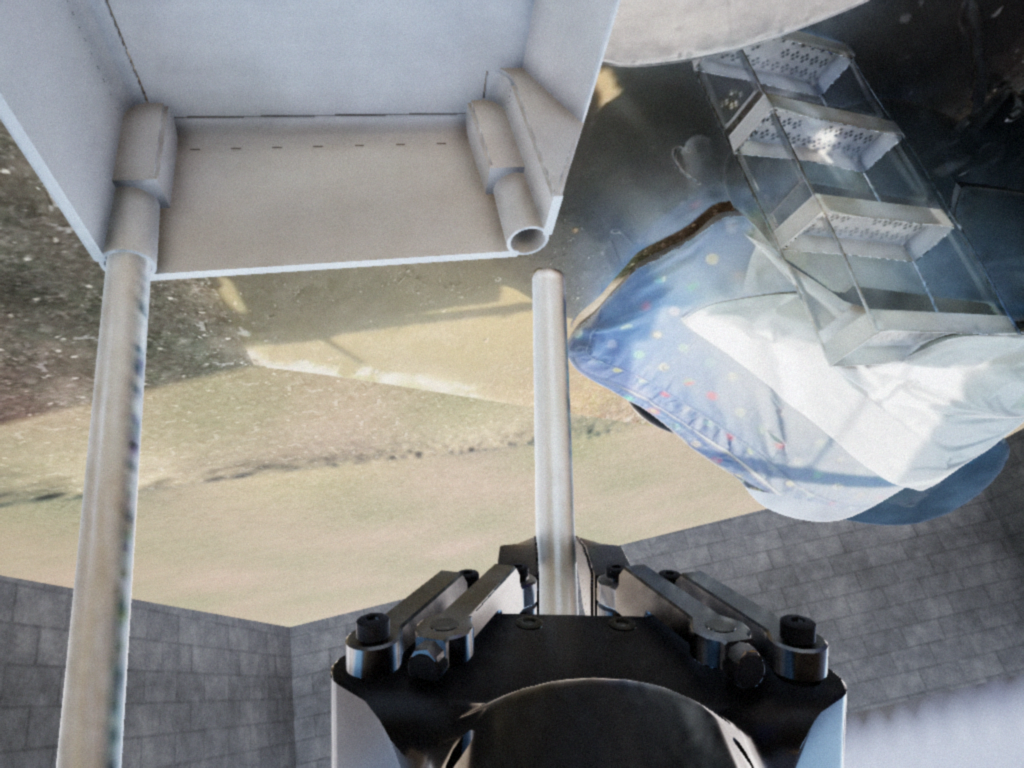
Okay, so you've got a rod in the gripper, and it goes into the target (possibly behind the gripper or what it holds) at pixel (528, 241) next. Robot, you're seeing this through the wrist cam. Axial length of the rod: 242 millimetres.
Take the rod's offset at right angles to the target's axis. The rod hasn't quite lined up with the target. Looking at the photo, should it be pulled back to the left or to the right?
It should be pulled back to the left.
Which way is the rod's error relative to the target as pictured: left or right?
Right
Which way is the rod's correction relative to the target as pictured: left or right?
Left
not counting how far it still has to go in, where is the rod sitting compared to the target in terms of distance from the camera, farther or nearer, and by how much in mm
farther, 16.5 mm
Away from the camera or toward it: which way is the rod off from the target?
away
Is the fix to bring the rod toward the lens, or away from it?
Toward the lens, 16.5 mm.
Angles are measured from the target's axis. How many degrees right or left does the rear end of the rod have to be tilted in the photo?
12° right.
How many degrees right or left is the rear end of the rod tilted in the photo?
12° left.
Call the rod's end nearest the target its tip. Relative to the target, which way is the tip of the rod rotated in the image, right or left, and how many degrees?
Right, 12 degrees
